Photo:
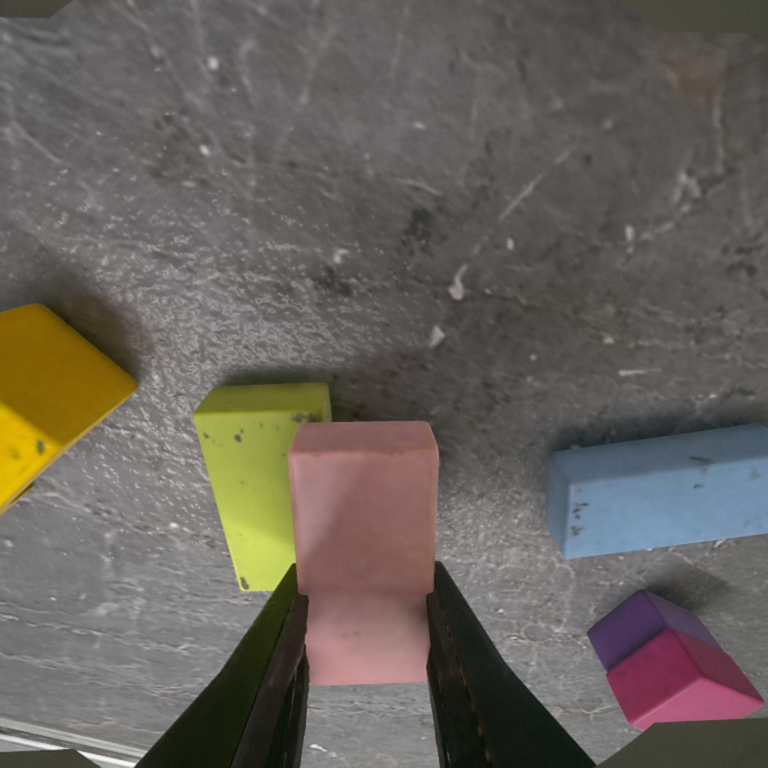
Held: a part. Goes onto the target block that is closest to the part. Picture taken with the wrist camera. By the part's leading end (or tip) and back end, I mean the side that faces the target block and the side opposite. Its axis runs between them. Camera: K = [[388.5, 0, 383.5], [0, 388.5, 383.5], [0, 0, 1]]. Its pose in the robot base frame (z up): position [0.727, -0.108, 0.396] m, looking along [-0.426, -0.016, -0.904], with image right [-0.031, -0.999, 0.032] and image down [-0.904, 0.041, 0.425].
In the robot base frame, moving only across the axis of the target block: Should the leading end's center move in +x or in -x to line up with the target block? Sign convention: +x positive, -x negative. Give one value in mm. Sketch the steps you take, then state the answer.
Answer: Move right ≈ -23.6 mm, along [-0.21, -0.98, 0.00]
Move away from the camera ≈ 3.2 mm, along [-0.98, 0.21, 0.00]
x: -23.6 × -0.21 + 3.2 × -0.98 = 1.8 mm
So: +1.8
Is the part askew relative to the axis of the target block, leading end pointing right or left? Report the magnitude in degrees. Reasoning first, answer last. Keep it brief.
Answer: Leading end at (366, 533)
10 mm back along its center line: (365, 562)
If it were straight, that would be at (366, 568)
The difference has a component of 1.4 px left
At about 4.43 px/mm, that's 1.4 / 4.43 = 0.3 mm
Its back end leans asin(0.3 / 10) = 2° that way, so its leading end points right
So: right, 2°
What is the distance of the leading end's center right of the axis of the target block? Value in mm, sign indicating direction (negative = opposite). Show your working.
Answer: Leading end at (366, 533), target block at (274, 513)
Gap along the axis ≈ 6.4 mm
Pushed straight on, it lands at (366, 514)
Its miss has a component of 91.0 px right
Scale that way ≈ 3.85 px/mm
Offset = 91.0 / 3.85 = 23.6 mm
So: +23.6
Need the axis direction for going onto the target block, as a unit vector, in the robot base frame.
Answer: [0.00, 0.00, -1.00]
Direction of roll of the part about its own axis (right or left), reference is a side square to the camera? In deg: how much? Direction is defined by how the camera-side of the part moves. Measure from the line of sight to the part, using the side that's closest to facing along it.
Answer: left, 2°
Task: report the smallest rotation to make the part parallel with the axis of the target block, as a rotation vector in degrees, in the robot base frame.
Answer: [0, -9, 0]
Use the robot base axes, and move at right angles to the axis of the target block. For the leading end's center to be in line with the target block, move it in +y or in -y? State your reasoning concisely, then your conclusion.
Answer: Move right ≈ -23.6 mm, along [-0.21, -0.98, 0.00]
Move away from the camera ≈ 3.2 mm, along [-0.98, 0.21, 0.00]
y: -23.6 × -0.98 + 3.2 × 0.21 = 23.8 mm
So: +y
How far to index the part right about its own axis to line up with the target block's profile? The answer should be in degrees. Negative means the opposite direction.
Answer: -2
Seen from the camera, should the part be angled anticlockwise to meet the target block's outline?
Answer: Yes
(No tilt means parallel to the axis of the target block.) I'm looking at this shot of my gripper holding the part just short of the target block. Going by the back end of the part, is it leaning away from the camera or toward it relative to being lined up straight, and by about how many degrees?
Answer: Toward the camera, 8°
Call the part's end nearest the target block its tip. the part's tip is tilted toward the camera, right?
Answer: no
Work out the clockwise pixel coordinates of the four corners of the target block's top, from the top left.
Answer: (187, 413), (321, 408), (341, 589), (238, 595)
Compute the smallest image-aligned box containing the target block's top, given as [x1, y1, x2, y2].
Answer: [187, 408, 341, 595]
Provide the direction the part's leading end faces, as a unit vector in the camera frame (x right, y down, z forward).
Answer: [-0.03, -0.29, 0.96]
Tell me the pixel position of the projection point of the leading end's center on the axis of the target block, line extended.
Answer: (269, 532)
